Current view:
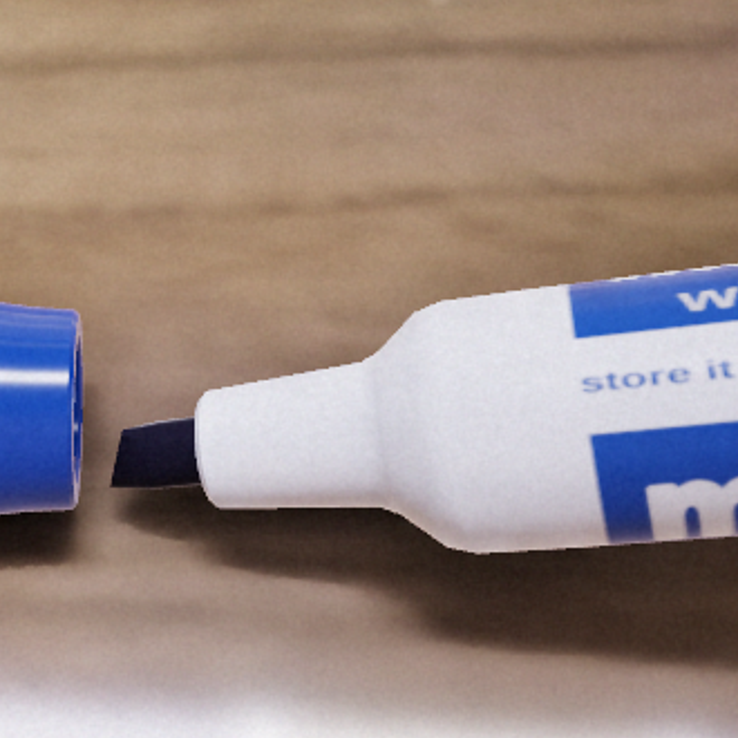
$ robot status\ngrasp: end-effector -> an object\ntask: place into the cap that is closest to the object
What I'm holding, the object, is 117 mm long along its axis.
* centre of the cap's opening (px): (78, 408)
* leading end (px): (104, 470)
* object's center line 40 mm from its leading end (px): (645, 418)
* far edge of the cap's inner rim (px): (81, 410)
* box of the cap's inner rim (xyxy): [73, 339, 81, 479]
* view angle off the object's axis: 72°
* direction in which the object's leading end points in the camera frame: [-0.94, 0.16, 0.31]
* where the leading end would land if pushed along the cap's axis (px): (78, 469)
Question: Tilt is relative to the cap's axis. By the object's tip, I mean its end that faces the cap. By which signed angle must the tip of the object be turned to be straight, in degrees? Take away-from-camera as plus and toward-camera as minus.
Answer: -16°
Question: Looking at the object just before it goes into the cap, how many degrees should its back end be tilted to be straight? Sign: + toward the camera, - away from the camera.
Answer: -16°
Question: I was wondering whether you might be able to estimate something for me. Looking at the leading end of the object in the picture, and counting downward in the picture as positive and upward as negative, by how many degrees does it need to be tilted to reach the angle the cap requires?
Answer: -6°
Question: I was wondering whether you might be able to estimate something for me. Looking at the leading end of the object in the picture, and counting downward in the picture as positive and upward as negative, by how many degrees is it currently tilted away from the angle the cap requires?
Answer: +6°
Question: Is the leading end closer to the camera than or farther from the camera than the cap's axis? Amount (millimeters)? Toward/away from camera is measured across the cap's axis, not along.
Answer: Hard to tell from this view: probably between 4 mm closer and 8 mm farther. I'd look again from closer, or from another side.
